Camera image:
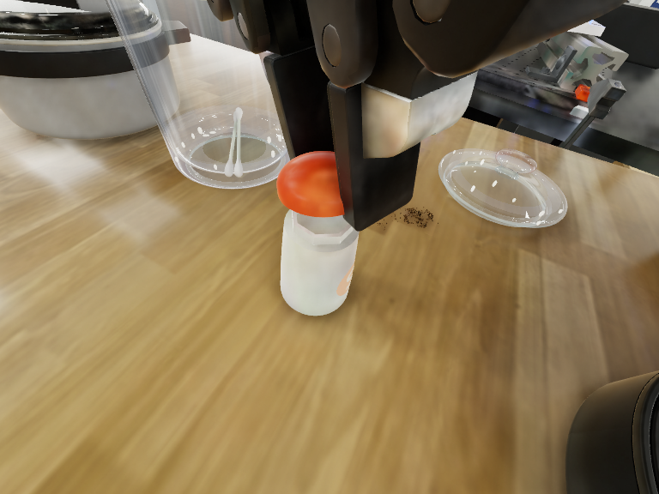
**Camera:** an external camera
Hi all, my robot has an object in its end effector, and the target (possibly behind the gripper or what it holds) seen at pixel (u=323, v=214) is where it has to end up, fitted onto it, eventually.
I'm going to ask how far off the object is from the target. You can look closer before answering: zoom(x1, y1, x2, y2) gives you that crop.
zoom(270, 120, 410, 260)
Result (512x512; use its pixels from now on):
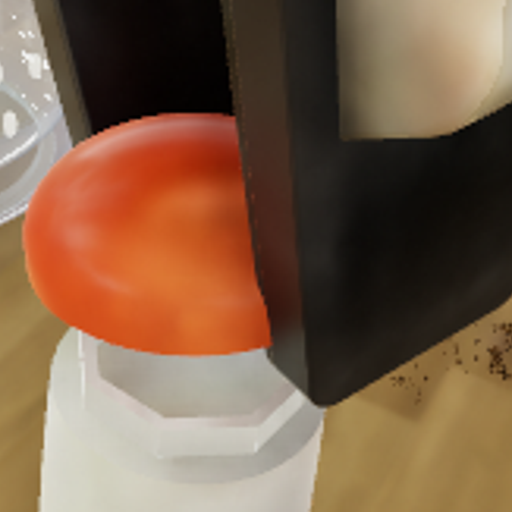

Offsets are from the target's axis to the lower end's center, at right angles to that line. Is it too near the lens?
Yes

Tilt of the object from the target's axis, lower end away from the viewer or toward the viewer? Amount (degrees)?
Toward, 4°

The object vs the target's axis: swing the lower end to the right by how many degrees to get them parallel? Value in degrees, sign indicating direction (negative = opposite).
-6

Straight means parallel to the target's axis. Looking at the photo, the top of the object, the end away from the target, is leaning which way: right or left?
left

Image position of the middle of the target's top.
(194, 345)

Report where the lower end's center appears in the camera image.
(194, 256)

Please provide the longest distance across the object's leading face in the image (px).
331 px

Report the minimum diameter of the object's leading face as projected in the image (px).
183 px

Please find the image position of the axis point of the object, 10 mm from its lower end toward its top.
(193, 150)

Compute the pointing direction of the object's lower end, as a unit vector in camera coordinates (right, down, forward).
[-0.01, 0.71, 0.71]

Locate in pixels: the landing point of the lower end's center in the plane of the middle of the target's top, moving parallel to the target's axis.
(183, 354)

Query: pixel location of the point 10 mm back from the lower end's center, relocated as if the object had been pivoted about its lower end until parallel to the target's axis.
(205, 156)
